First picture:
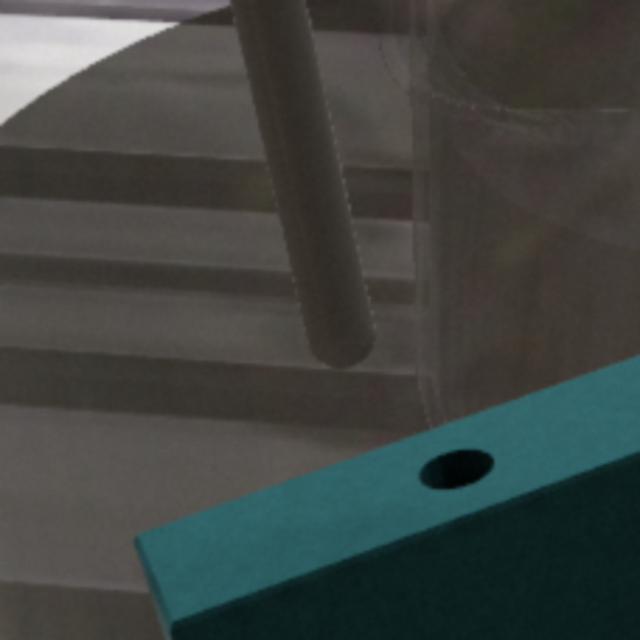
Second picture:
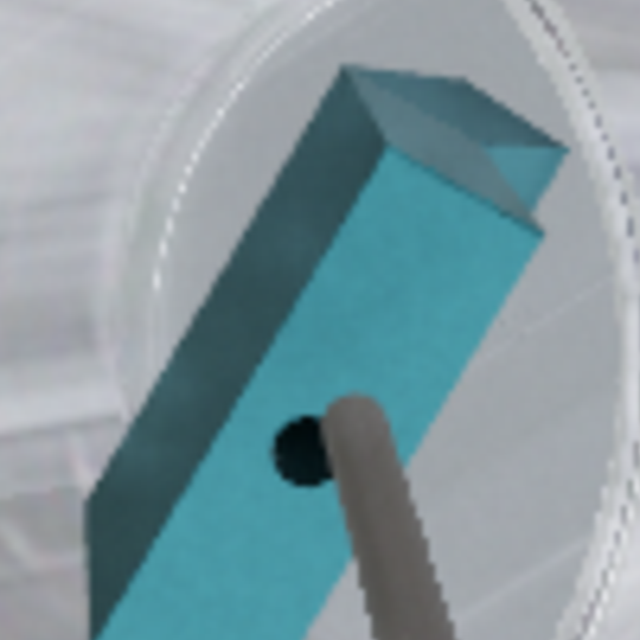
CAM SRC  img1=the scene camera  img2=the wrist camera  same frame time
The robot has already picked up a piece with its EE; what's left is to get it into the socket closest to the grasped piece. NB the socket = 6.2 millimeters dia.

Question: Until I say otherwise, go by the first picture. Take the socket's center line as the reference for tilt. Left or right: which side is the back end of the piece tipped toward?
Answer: Right
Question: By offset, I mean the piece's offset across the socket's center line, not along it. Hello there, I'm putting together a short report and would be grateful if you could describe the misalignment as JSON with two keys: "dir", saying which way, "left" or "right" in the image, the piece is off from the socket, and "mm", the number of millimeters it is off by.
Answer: {"dir": "left", "mm": 6.2}
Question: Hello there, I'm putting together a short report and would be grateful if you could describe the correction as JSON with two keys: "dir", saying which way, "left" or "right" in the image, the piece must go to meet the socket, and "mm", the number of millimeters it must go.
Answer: {"dir": "right", "mm": 6.2}
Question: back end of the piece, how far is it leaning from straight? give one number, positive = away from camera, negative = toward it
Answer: +2.2°
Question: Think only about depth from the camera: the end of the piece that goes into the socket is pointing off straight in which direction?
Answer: Toward the camera
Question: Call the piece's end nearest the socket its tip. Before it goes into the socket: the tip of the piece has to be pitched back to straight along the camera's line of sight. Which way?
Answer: Away from the lens
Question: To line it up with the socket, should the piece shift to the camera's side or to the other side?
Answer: the other side
